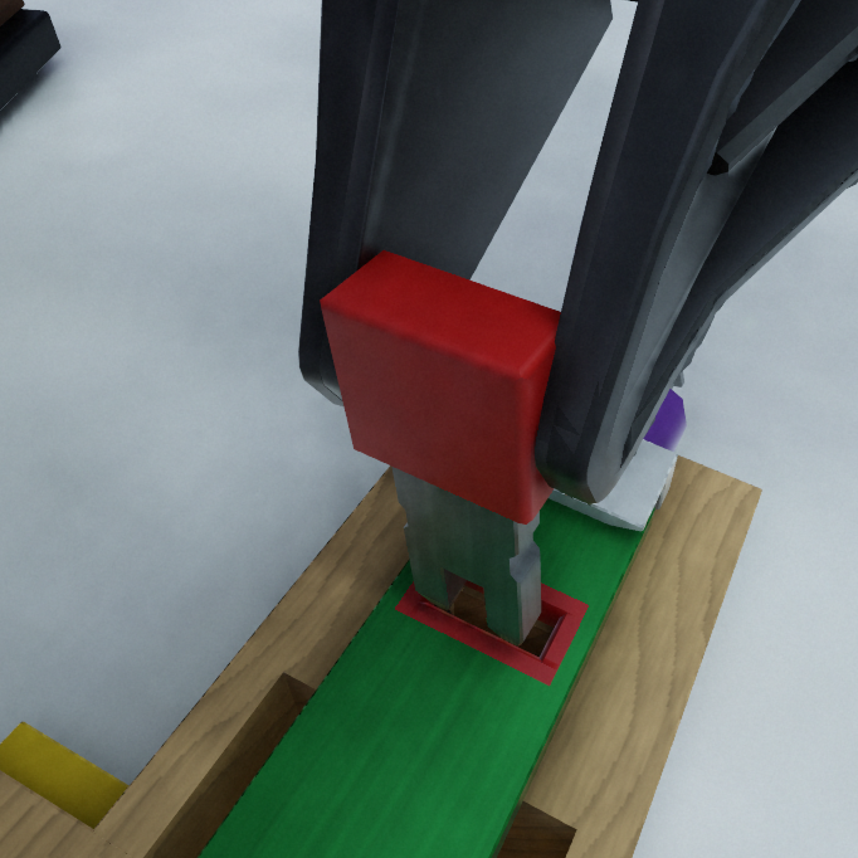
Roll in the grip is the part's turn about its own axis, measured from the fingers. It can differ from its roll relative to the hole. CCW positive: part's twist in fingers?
-2°

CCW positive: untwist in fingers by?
+2°

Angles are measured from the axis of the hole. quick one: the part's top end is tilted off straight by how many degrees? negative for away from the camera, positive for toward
-4°

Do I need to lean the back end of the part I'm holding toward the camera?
Yes.

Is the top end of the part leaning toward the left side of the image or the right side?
Left side

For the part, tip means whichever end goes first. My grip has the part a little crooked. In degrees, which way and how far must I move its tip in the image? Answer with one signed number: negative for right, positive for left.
3°

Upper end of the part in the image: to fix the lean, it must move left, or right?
right

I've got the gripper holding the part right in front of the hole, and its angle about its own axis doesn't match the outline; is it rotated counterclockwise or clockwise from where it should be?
It's rotated 3° clockwise from where it should be.

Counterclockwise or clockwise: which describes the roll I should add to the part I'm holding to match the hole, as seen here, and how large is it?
Counterclockwise, 3°.

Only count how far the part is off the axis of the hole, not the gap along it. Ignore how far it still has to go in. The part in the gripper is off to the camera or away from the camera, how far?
To the camera, 2.6 mm.

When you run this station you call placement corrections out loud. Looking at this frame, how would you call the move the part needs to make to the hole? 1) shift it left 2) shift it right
2

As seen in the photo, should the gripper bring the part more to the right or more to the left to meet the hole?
It should bring it more to the right.

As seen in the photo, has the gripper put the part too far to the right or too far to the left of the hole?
It has put it too far to the left.
